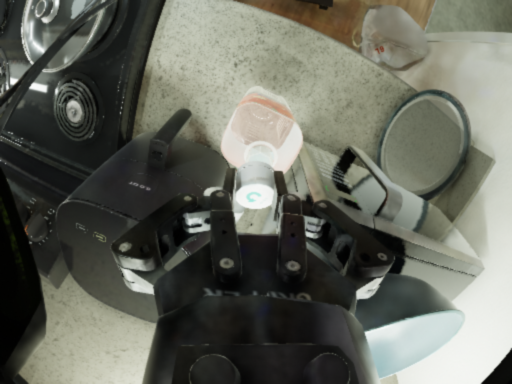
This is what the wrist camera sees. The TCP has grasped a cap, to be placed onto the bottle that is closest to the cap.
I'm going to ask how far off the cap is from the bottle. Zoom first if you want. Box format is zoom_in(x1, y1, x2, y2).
zoom_in(200, 130, 300, 230)
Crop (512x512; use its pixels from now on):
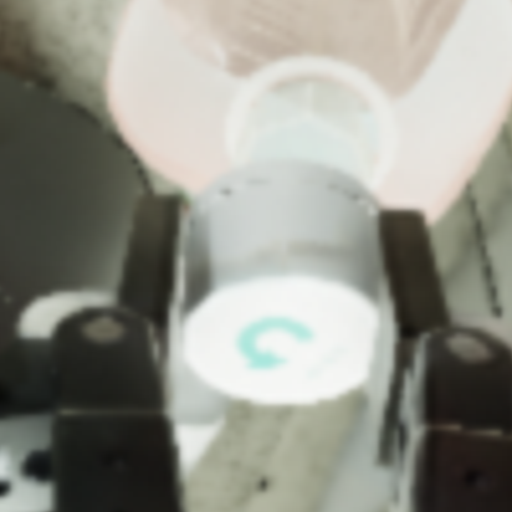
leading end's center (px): (287, 230)
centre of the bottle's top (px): (301, 181)
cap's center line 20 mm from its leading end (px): (286, 330)
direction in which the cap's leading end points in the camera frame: [0.01, -0.76, 0.65]
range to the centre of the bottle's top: 20.8 cm
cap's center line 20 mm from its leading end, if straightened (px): (281, 294)
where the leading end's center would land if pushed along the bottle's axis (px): (293, 165)
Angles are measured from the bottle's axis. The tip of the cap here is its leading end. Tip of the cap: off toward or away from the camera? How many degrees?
Toward, 18.7°
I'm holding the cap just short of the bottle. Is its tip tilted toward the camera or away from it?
Toward the camera.
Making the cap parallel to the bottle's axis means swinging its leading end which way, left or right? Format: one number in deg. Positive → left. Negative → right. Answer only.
-3.0
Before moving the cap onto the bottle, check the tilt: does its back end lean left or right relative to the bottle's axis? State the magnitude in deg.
right, 3.0°
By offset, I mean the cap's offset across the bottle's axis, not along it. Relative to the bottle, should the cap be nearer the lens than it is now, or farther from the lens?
Farther
